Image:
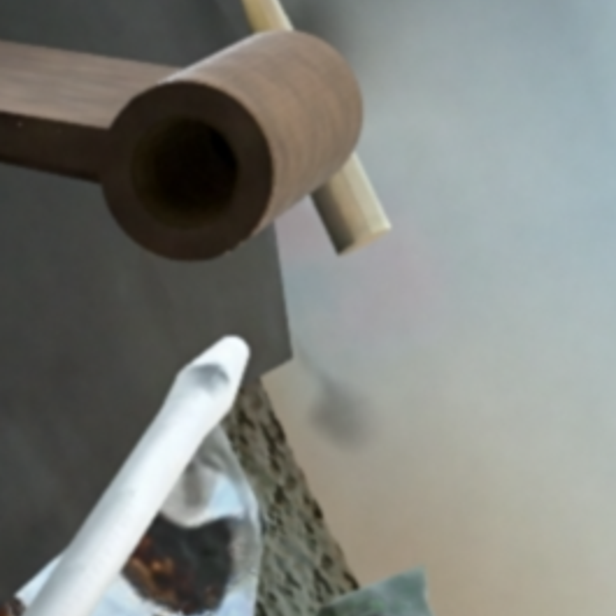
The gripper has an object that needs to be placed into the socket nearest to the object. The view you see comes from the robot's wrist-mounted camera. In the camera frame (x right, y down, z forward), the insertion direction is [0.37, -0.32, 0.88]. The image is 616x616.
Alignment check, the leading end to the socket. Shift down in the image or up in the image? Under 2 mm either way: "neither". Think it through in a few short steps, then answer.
Leading end at [232, 351], socket at [185, 172]
Gap along the axis ≈ 23.3 mm
Pushed straight in, it lands at [291, 300]
Its miss has a component of 120.1 px down in the image
Scale that way ≈ 9.83 px/mm
Offset = 120.1 / 9.83 = 12.2 mm
Answer: up

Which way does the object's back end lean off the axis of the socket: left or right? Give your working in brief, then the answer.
Leading end at [232, 351]
50 mm back along its center line: [97, 561]
If it were straight, that would be at [68, 493]
The difference has a component of 29.7 px right
At about 12.23 px/mm, that's 29.7 / 12.23 = 2.4 mm
Its back end leans asin(2.4 / 50) = 3° that way, so its leading end points left
Answer: right

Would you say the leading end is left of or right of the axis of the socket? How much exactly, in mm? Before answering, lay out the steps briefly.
Leading end at [232, 351], socket at [185, 172]
Gap along the axis ≈ 23.3 mm
Pushed straight in, it lands at [291, 300]
Its miss has a component of 111.6 px right
Scale that way ≈ 9.69 px/mm
Offset = 111.6 / 9.69 = 11.5 mm
Answer: right, 11.5 mm

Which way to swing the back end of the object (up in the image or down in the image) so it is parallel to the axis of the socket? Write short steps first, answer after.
Leading end at [232, 351]
50 mm back along its center line: [97, 561]
If it were straight, that would be at [68, 493]
The difference has a component of 66.3 px down in the image
At about 12.16 px/mm, that's 66.3 / 12.16 = 5.5 mm
Its back end leans asin(5.5 / 50) = 6° that way, so its leading end points up in the image
Answer: up

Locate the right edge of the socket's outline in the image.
[237, 175]

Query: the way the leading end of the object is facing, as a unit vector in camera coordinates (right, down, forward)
[0.32, -0.42, 0.85]
